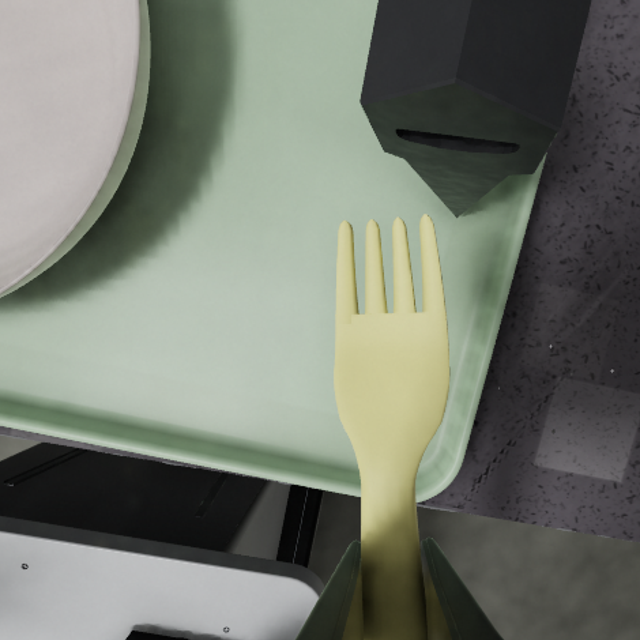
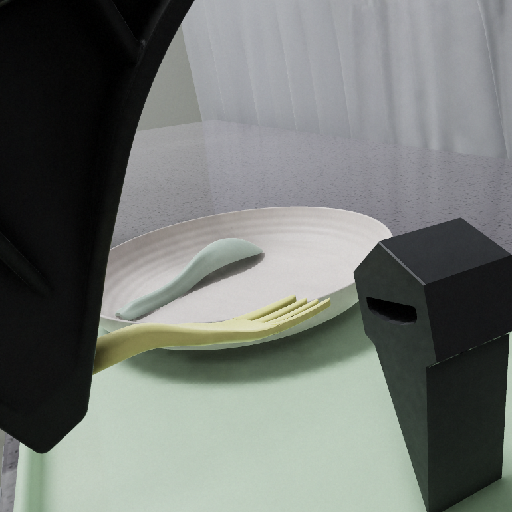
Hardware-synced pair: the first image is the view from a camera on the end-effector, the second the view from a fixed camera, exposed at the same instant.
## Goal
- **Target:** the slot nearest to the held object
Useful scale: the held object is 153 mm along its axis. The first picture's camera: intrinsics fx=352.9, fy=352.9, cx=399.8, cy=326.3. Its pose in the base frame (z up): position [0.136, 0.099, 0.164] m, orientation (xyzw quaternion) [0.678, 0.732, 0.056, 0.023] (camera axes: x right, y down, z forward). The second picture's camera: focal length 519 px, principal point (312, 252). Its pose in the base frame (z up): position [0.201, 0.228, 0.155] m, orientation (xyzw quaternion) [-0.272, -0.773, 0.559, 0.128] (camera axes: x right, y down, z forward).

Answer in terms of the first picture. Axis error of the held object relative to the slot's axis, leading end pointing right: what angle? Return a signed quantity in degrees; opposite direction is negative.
-14
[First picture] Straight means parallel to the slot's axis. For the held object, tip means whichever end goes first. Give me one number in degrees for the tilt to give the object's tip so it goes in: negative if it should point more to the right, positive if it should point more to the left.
-14°
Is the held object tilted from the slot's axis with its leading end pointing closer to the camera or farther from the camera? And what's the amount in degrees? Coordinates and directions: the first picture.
1 degree closer
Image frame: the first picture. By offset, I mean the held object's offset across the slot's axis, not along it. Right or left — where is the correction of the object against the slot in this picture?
Right
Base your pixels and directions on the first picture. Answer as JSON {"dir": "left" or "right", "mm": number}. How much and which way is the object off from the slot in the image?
{"dir": "left", "mm": 12.3}
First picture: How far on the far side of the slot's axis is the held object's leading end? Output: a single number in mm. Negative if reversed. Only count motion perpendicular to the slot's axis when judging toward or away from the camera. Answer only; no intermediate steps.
-6.8
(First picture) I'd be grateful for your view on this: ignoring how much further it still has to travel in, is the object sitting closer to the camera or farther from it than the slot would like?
closer
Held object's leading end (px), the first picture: (385, 218)
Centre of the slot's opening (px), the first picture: (455, 143)
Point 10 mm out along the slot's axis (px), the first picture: (446, 186)
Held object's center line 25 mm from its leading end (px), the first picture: (390, 330)
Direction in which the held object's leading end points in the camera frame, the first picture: [-0.04, -0.99, -0.12]
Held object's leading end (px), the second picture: (312, 300)
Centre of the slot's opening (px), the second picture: (390, 312)
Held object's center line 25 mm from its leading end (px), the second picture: (249, 331)
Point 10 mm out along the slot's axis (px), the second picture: (364, 321)
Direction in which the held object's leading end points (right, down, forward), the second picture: [0.75, -0.31, 0.59]
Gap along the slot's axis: 21.5 mm
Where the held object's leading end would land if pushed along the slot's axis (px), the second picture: (368, 282)
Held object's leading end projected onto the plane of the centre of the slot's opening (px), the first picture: (405, 118)
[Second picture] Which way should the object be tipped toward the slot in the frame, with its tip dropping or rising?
dropping
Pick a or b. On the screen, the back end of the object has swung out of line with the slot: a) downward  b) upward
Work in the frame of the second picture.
a
